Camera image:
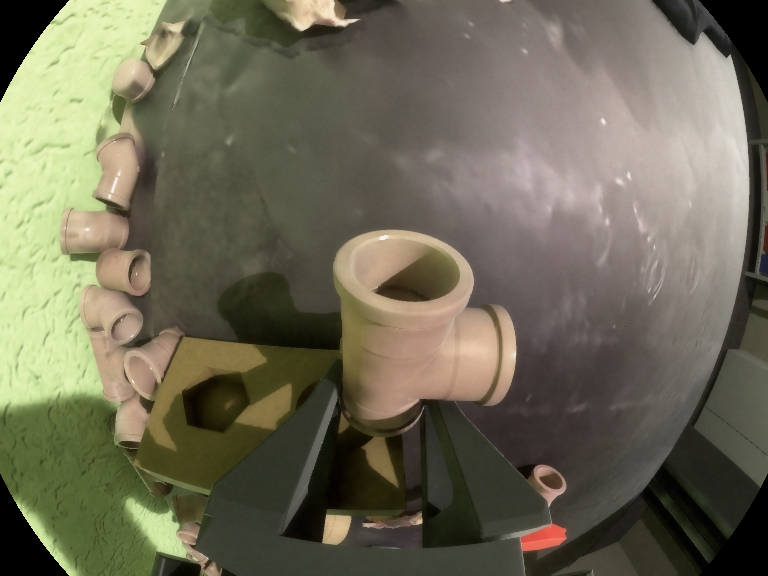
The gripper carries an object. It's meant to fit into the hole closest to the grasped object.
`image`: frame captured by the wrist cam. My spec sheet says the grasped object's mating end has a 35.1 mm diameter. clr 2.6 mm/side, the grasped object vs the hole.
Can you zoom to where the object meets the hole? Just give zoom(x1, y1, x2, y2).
zoom(220, 240, 510, 530)
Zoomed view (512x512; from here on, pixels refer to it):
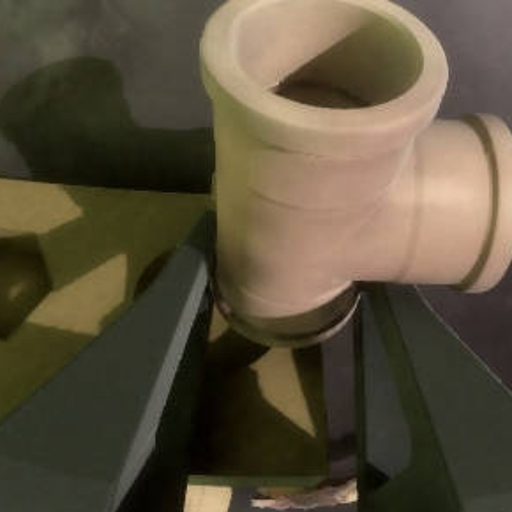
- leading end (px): (285, 280)
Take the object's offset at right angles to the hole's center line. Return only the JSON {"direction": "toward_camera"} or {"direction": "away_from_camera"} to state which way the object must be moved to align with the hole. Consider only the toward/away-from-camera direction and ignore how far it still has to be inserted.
{"direction": "away_from_camera"}
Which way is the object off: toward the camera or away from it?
Toward the camera, 1 mm.
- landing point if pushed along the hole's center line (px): (279, 309)
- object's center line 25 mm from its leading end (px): (295, 221)
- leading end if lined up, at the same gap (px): (206, 273)
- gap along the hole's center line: 16 mm
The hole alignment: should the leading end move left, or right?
left
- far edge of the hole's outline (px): (214, 239)
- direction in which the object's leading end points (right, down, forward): [-0.09, 0.76, 0.64]
